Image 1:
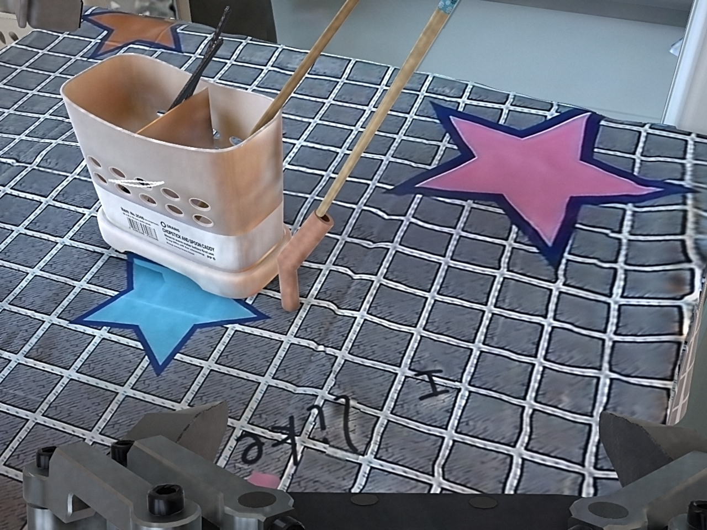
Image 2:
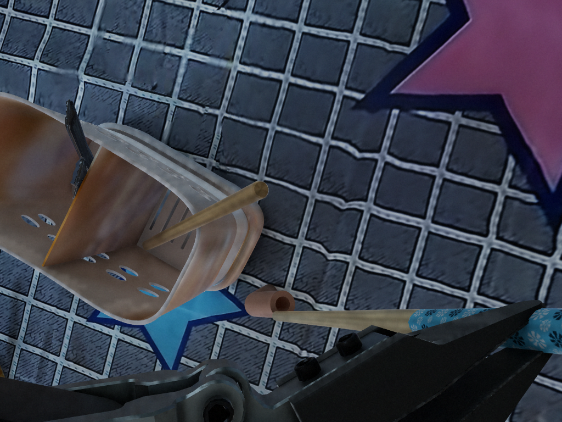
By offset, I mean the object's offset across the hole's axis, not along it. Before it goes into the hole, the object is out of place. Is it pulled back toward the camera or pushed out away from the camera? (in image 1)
Pulled back
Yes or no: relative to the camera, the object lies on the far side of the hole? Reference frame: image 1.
No
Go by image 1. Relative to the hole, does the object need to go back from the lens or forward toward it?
Back from the lens, 8 mm.
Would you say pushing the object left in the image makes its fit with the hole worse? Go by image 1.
Yes
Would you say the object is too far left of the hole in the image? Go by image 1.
Yes
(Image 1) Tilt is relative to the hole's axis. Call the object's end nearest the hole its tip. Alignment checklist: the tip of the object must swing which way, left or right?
left
